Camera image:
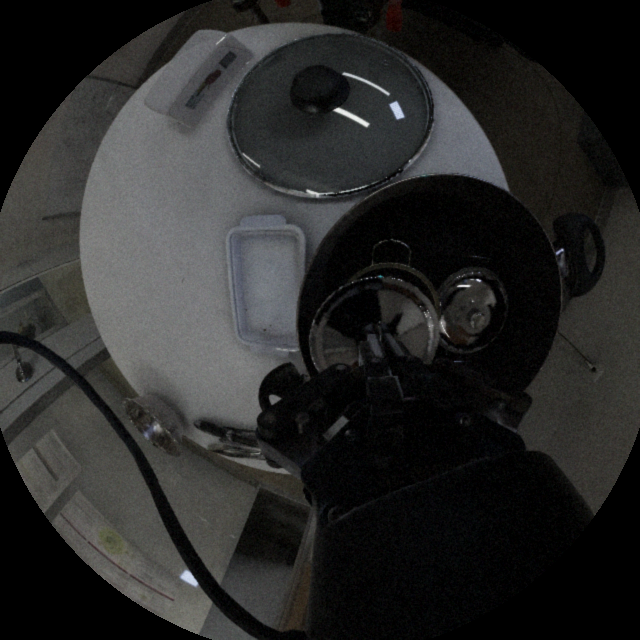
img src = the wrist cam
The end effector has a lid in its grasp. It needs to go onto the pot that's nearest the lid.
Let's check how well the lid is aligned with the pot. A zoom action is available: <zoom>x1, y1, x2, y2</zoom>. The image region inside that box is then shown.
<zoom>240, 240, 500, 500</zoom>
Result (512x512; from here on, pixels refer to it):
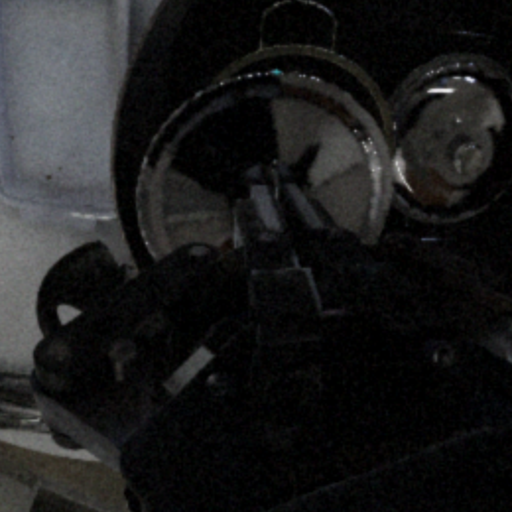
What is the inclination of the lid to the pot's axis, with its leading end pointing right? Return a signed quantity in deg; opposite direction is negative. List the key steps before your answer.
Leading end at (269, 201)
10 mm back along its center line: (274, 214)
If it were straight, that would be at (269, 215)
The difference has a component of 4.3 px right
At about 2.76 px/mm, that's 4.3 / 2.76 = 1.6 mm
Its rear end leans asin(1.6 / 10) = 9° that way, so its leading end points left
=> -9
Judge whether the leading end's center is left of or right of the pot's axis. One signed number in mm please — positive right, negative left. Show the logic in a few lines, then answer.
Leading end at (269, 201), pot at (292, 151)
Gap along the axis ≈ 41.3 mm
Pushed straight on, it lands at (266, 158)
Its miss has a component of 26.0 px left
Scale that way ≈ 2.16 px/mm
Offset = 26.0 / 2.16 = 12.0 mm
=> -12.0
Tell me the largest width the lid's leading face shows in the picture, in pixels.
258 px
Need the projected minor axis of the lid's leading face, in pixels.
231 px
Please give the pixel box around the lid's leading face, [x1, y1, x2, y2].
[137, 69, 389, 306]
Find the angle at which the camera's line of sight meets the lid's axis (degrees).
28°
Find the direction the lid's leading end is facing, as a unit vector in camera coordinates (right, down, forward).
[0.05, -0.34, 0.94]
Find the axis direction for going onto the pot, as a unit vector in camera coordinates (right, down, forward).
[0.19, -0.40, 0.90]
